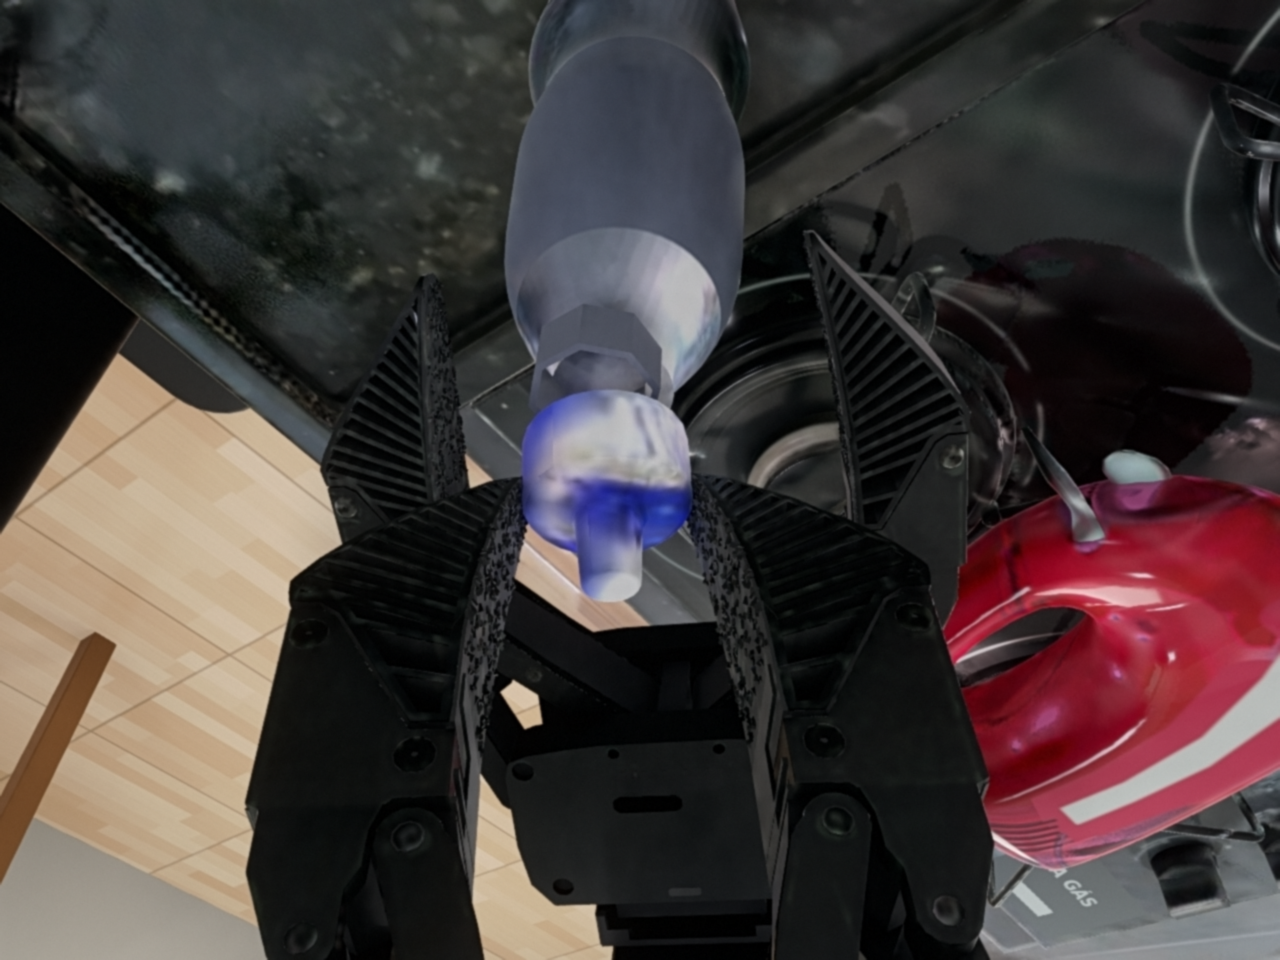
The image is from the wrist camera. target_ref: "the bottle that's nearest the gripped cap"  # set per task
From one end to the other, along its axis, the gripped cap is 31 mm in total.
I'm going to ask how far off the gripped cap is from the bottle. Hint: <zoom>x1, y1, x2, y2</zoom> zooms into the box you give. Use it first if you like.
<zoom>390, 280, 780, 670</zoom>
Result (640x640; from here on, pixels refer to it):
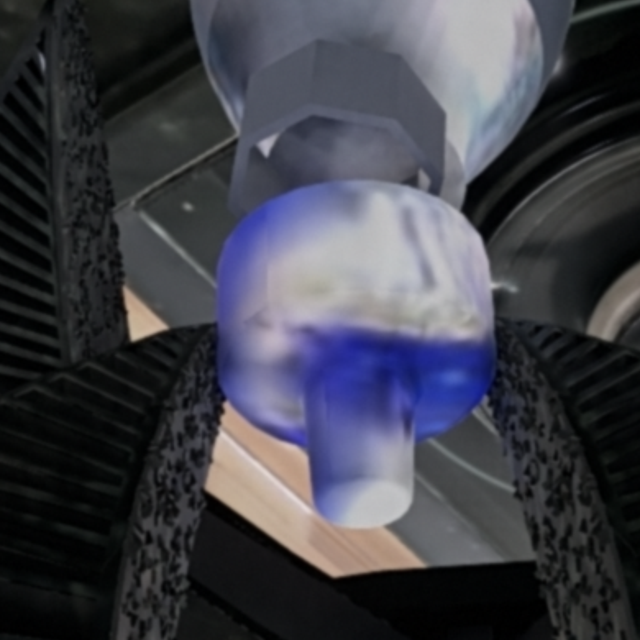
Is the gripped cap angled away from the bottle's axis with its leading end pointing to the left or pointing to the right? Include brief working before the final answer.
Leading end at (353, 269)
30 mm back along its center line: (362, 496)
If it were straight, that would be at (335, 470)
The difference has a component of 30.4 px to the right
At about 10.05 px/mm, that's 30.4 / 10.05 = 3.0 mm
Its rear end leans asin(3.0 / 30) = 6° that way, so its leading end points to the left
Final answer: Left
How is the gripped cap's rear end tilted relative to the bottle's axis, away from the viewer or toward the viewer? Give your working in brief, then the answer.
Leading end at (353, 269)
30 mm back along its center line: (362, 496)
If it were straight, that would be at (335, 470)
The difference has a component of 26.7 px away from the viewer
At about 6.73 px/mm, that's 26.7 / 6.73 = 4.0 mm
Its rear end leans asin(4.0 / 30) = 8° that way, so its leading end points toward the viewer
Final answer: Away
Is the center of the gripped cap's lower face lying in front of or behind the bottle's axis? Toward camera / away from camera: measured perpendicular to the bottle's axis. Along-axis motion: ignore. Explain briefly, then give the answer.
Leading end at (353, 269), bottle at (334, 193)
Gap along the axis ≈ 6.4 mm
Pushed straight on, it lands at (356, 232)
Its miss has a component of 36.8 px away from the viewer
Scale that way ≈ 6.86 px/mm
Offset = 36.8 / 6.86 = 5.4 mm
Final answer: Behind
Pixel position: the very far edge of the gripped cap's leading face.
(342, 353)
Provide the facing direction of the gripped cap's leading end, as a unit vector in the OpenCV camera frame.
[-0.05, -0.78, 0.63]
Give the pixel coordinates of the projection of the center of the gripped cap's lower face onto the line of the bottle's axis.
(330, 230)
